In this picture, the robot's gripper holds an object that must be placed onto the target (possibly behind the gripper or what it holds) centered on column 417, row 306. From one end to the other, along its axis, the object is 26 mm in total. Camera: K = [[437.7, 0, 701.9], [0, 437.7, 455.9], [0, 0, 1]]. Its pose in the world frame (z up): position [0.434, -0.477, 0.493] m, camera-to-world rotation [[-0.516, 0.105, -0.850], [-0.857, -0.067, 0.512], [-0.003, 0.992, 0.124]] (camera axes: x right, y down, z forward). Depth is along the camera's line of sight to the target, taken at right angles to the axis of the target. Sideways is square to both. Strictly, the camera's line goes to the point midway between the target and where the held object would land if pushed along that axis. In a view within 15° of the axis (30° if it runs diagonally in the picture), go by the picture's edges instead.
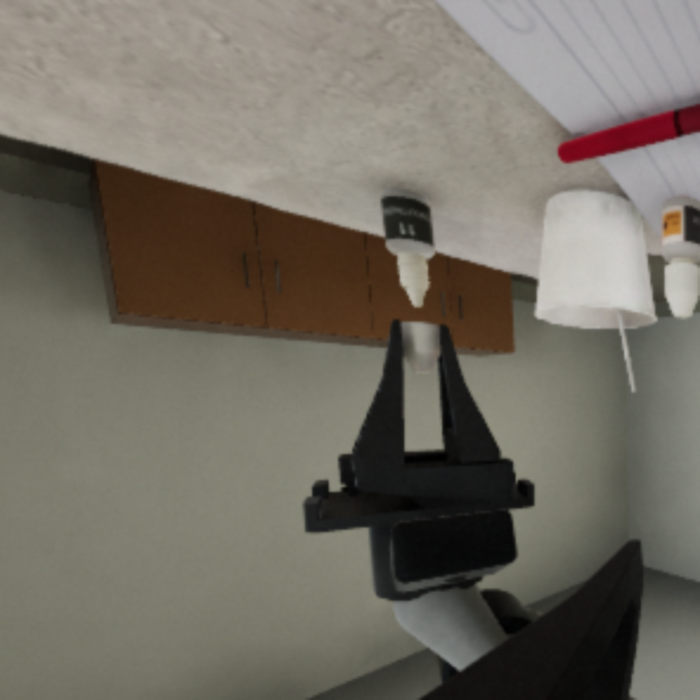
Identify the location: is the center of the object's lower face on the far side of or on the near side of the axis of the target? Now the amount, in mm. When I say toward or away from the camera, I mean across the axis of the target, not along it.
Hard to tell from this view: somewhere between 19.0 mm to the near side and 11.0 mm to the far side. A closer look or another angle would help.
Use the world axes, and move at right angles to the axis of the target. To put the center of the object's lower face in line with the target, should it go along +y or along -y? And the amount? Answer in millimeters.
Hard to tell from this view: probably between 7.0 mm -y and 4.0 mm +y. A closer look or another angle would help.
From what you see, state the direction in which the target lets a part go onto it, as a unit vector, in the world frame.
[0.00, 0.00, -1.00]
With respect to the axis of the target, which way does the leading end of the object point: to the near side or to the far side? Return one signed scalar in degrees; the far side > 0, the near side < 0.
-1
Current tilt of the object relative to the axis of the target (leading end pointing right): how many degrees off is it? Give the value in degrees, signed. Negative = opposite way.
-1
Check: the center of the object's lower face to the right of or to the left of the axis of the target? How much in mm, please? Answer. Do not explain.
left, 0.1 mm
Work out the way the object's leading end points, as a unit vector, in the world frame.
[0.02, 0.00, -1.00]
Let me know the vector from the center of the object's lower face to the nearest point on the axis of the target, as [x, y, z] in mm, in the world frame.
[-1.2, 2.1, 0.0]
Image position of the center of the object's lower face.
(418, 324)
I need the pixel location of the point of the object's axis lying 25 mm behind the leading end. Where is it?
(423, 371)
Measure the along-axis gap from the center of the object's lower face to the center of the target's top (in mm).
9.8 mm
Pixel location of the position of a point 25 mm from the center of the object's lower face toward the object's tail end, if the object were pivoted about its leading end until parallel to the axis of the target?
(422, 371)
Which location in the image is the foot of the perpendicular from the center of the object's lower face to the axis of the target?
(418, 325)
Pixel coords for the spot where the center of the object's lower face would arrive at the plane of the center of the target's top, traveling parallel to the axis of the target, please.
(417, 305)
